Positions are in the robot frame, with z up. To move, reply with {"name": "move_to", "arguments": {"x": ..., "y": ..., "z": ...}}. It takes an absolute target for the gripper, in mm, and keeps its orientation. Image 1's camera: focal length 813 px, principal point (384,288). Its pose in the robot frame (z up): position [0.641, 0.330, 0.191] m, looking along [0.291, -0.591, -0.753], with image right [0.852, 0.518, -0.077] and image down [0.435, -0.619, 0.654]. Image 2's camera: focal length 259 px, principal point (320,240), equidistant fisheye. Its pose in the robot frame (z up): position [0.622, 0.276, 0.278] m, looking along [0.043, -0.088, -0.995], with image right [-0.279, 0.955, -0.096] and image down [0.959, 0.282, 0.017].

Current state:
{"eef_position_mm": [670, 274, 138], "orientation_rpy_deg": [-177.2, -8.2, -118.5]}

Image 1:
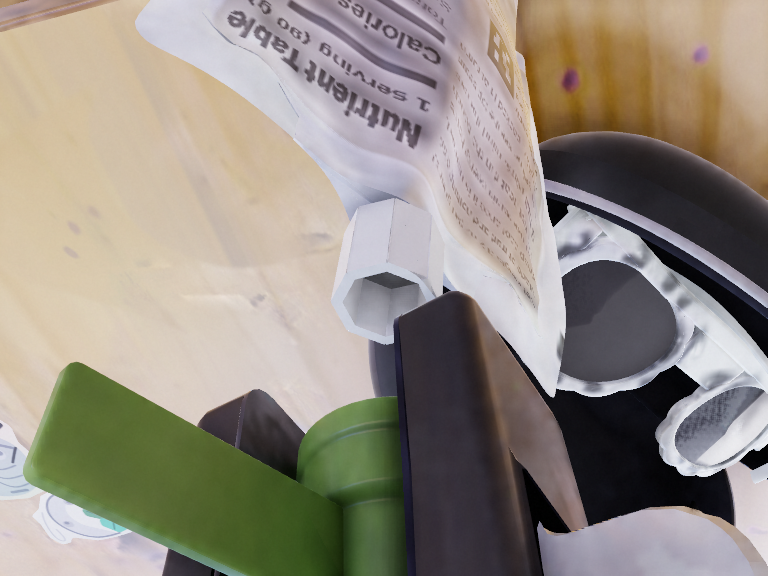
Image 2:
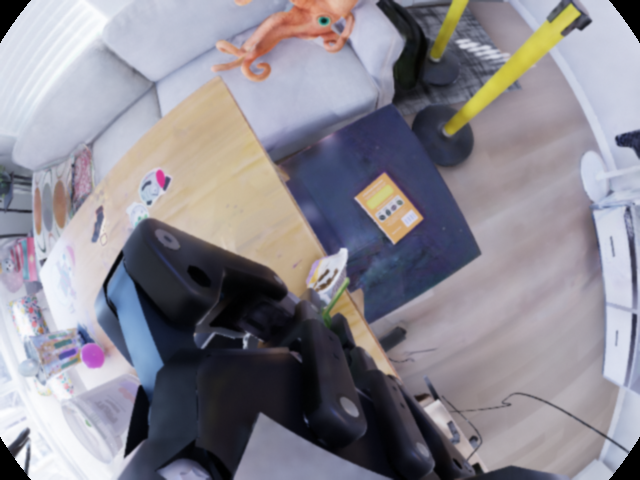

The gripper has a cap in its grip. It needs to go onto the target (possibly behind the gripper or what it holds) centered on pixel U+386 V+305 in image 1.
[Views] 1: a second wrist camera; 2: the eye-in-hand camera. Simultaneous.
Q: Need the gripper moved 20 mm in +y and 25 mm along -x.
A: {"name": "move_to", "arguments": {"x": 645, "y": 294, "z": 138}}

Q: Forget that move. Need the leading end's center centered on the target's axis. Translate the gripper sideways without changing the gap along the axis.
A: {"name": "move_to", "arguments": {"x": 667, "y": 274, "z": 138}}
